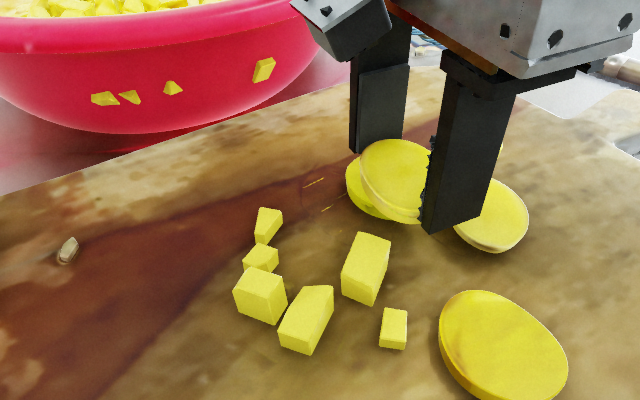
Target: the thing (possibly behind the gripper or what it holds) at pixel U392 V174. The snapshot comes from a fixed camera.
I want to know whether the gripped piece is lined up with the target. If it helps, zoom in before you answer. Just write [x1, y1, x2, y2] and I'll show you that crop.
[260, 90, 570, 400]
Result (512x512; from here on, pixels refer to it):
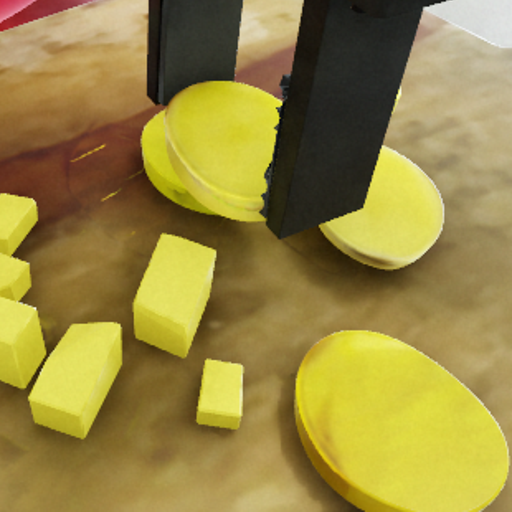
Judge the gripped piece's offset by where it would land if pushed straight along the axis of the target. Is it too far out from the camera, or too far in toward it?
Too far in toward the camera, 34 mm.
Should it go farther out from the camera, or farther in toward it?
Farther out from the camera, 34 mm.
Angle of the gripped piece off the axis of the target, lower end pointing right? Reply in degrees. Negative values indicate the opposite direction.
0
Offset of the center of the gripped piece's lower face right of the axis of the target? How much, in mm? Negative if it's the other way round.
6
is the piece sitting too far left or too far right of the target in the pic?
too far right
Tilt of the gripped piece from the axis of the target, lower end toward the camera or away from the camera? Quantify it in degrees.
Toward, 1°
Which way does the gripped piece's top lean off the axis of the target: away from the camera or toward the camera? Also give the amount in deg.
Away, 1°
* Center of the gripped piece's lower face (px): (236, 160)
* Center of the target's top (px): (218, 139)
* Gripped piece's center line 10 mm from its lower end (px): (239, 134)
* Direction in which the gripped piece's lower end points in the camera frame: [0.01, 0.75, 0.66]
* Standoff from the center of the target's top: 20 mm
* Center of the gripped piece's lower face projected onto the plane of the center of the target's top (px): (229, 207)
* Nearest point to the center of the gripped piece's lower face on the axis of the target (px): (224, 93)
